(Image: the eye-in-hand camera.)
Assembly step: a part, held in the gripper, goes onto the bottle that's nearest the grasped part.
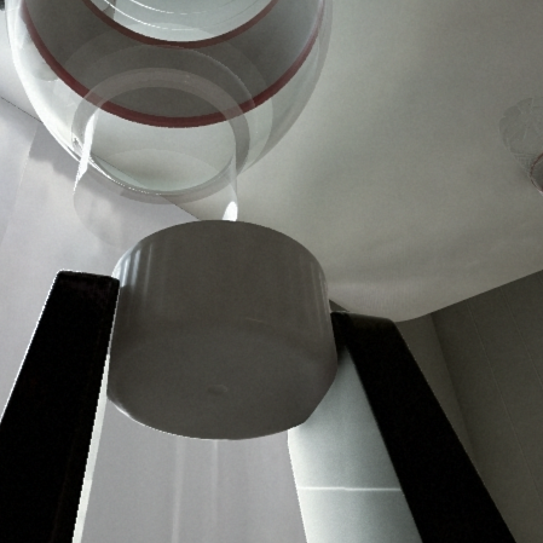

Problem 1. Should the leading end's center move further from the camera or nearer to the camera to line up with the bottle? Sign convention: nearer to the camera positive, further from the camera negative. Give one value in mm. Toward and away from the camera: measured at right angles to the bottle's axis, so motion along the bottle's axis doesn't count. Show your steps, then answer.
Leading end at (217, 297), bottle at (160, 148)
Gap along the axis ≈ 27.4 mm
Pushed straight on, it lands at (215, 150)
Its miss has a component of 0.2 px further from the camera
Scale that way ≈ 4.58 px/mm
Offset = 0.2 / 4.58 = 0.0 mm
=> 0.0
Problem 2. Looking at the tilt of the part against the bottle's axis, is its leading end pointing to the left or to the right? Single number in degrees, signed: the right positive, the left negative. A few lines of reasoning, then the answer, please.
Leading end at (217, 297)
10 mm back along its center line: (217, 367)
If it were straight, that would be at (219, 372)
The difference has a component of 2.2 px to the left
At about 8.69 px/mm, that's 2.2 / 8.69 = 0.3 mm
Its tail end leans asin(0.3 / 10) = 2° that way, so its leading end points to the right
=> 2
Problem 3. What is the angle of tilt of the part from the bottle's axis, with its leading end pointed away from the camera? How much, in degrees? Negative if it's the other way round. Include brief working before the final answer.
If it were straight, the part would be seen about 59° from end-on
It's seen about 52° from end-on
Its tail end leans 59 - 52 = 7° nearer to the camera, so its leading end points further from the camera
=> 7
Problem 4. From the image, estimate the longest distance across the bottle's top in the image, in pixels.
180 px
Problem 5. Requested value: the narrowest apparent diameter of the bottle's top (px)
133 px
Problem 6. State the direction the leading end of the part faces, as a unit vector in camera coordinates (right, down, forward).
[0.03, -0.68, 0.73]
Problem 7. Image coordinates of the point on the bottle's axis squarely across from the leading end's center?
(149, 295)
